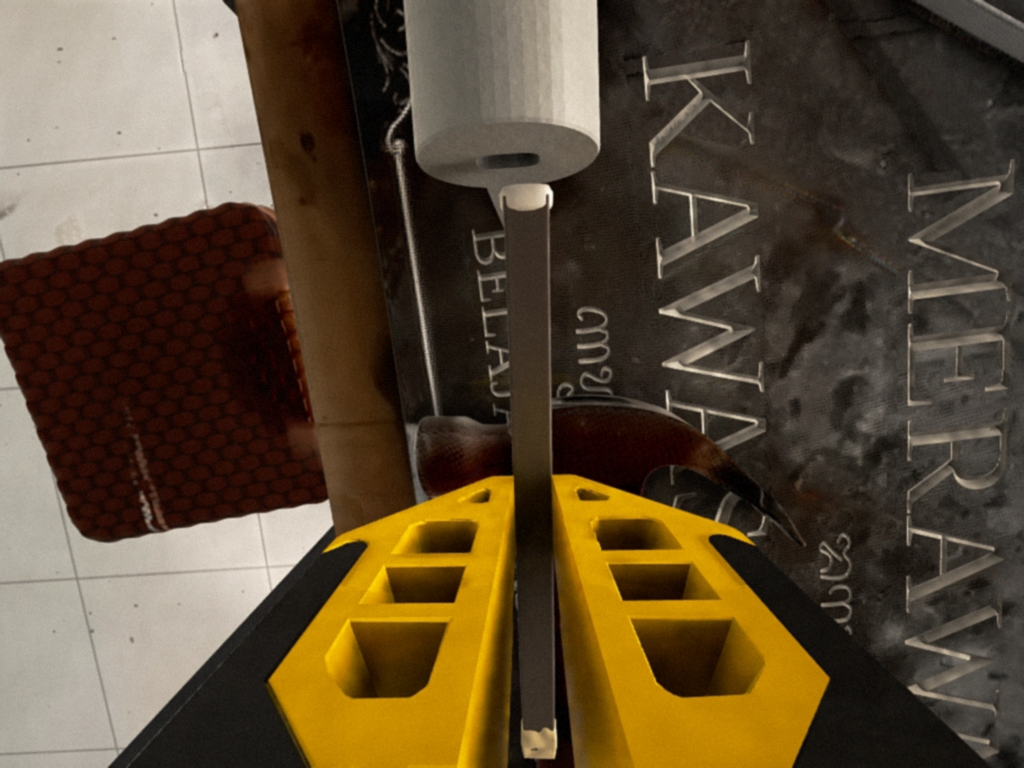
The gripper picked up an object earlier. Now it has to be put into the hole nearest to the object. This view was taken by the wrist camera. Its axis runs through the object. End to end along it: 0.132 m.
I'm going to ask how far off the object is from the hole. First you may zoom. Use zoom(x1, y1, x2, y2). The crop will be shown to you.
zoom(390, 80, 710, 400)
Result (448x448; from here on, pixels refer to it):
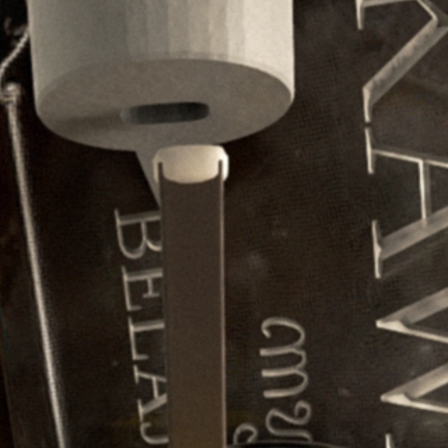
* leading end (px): [190, 147]
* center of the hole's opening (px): [165, 113]
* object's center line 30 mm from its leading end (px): [195, 381]
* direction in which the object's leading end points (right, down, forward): [-0.03, -0.97, -0.24]
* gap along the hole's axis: 4.7 mm
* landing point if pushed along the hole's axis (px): [188, 107]
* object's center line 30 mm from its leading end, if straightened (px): [200, 384]
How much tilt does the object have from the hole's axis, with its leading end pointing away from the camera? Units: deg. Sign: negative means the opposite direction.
-6
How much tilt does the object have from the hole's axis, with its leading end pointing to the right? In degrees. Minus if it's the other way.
1
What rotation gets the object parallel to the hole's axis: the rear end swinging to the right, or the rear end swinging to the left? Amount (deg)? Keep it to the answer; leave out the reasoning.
right, 1 degree
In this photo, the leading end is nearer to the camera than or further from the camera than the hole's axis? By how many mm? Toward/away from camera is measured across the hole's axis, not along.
nearer, 1.7 mm
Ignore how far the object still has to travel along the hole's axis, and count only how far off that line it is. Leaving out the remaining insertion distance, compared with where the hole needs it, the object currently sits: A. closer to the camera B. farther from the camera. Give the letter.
A
